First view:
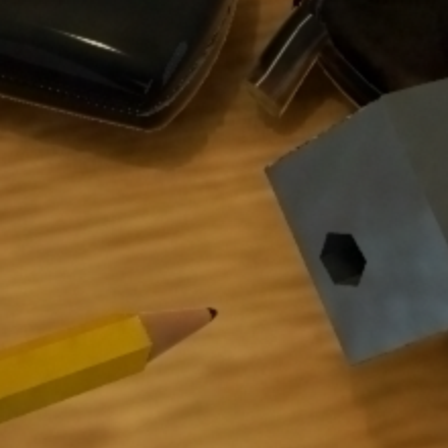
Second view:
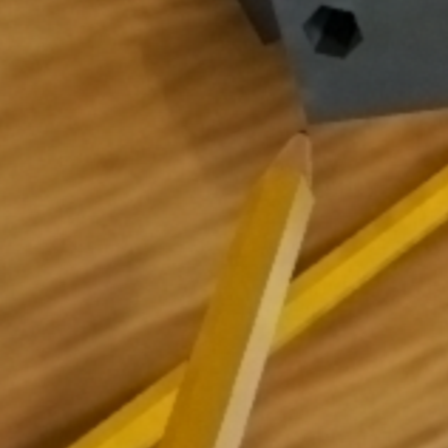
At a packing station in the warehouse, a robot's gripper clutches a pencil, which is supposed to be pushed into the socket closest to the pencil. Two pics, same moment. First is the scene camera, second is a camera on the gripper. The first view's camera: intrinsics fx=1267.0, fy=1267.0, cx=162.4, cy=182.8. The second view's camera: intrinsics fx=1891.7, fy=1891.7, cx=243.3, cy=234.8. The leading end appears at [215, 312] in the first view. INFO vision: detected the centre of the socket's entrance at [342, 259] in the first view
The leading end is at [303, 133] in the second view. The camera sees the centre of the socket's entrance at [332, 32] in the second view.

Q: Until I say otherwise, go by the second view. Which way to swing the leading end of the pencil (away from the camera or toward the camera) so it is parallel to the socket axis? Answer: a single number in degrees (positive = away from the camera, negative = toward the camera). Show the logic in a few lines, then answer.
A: Leading end at [303, 133]
50 mm back along its center line: [223, 370]
If it were straight, that would be at [202, 379]
The difference has a component of 15.8 px toward the camera
At about 7.17 px/mm, that's 15.8 / 7.17 = 2.2 mm
Its tail end leans asin(2.2 / 50) = 3° that way, so its leading end points away from the camera
Final answer: -3
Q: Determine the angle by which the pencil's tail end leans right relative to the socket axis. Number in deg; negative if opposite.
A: 2
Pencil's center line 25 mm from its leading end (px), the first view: [60, 365]
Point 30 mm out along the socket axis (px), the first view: [183, 318]
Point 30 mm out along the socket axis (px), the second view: [284, 146]
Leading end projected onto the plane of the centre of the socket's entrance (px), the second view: [343, 35]
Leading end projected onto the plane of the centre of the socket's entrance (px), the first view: [351, 260]
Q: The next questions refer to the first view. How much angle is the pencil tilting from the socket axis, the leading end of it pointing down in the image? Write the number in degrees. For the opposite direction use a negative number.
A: 1
